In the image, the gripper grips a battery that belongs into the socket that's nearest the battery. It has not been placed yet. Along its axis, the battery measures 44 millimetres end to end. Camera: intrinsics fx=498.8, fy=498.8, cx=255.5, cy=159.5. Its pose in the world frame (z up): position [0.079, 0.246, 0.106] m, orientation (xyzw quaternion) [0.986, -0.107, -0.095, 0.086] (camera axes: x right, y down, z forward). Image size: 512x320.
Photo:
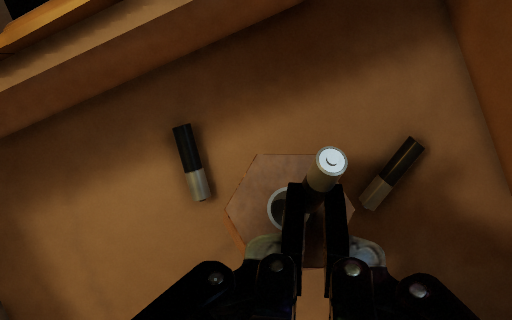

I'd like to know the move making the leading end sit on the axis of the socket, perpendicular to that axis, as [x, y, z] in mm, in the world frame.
[-6.7, -1.1, 2.8]

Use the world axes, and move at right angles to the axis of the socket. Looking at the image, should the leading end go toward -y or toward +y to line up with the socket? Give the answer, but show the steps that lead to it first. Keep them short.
Move to the right ≈ -6.6 mm, along [0.94, -0.25, -0.23]
Move toward the bottom of the picture ≈ 3.1 mm, along [-0.14, -0.90, 0.41]
y: -6.6 × -0.25 + 3.1 × -0.9 = -1.1 mm
Answer: -y

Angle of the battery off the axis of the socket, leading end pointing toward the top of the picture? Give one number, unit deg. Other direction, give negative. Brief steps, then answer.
Leading end at [306, 201]
30 mm back along its center line: [323, 174]
If it were straight, that would be at [321, 187]
The difference has a component of 13.3 px toward the top of the picture
At about 2.84 px/mm, that's 13.3 / 2.84 = 4.7 mm
Its back end leans asin(4.7 / 30) = 9° that way, so its leading end points toward the bottom of the picture
Answer: -9

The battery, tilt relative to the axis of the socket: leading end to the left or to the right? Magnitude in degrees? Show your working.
Leading end at [306, 201]
30 mm back along its center line: [323, 174]
If it were straight, that would be at [321, 187]
The difference has a component of 2.4 px to the right
At about 2.85 px/mm, that's 2.4 / 2.85 = 0.8 mm
Its back end leans asin(0.8 / 30) = 2° that way, so its leading end points to the left
Answer: 2° left

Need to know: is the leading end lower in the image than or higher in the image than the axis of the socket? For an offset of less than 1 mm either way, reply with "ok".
Higher

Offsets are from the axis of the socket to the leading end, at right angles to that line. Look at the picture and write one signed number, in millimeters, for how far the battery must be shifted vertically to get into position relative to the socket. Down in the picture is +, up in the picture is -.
+3.1 mm

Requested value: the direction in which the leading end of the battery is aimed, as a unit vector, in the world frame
[-0.36, -0.49, -0.80]

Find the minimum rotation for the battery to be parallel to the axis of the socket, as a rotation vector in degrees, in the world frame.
[8, -4, -1]

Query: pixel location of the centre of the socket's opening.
[290, 209]

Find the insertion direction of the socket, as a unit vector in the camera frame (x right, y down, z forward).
[-0.07, 0.24, 0.97]

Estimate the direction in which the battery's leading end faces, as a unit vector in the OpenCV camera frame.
[-0.10, 0.39, 0.92]

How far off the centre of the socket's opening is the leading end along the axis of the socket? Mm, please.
Can't tell exactly when looking along the axis: probably 0 to 5 mm. A look from the side would help.

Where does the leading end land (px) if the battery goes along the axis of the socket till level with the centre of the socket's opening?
[306, 201]

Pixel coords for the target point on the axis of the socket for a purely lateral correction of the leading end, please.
[290, 209]
